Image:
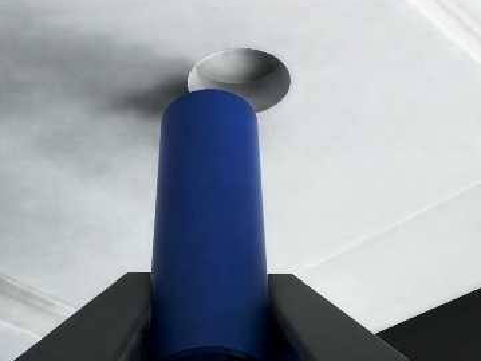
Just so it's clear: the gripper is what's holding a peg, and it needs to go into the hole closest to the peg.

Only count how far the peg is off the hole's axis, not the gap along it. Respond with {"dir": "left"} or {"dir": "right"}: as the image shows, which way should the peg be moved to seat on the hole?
{"dir": "right"}
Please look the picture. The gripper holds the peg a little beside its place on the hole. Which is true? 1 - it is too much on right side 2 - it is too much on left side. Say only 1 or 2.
2
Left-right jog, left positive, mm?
-5.1 mm
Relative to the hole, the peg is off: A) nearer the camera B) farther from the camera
B
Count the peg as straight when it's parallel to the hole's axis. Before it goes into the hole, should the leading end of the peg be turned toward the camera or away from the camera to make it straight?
toward
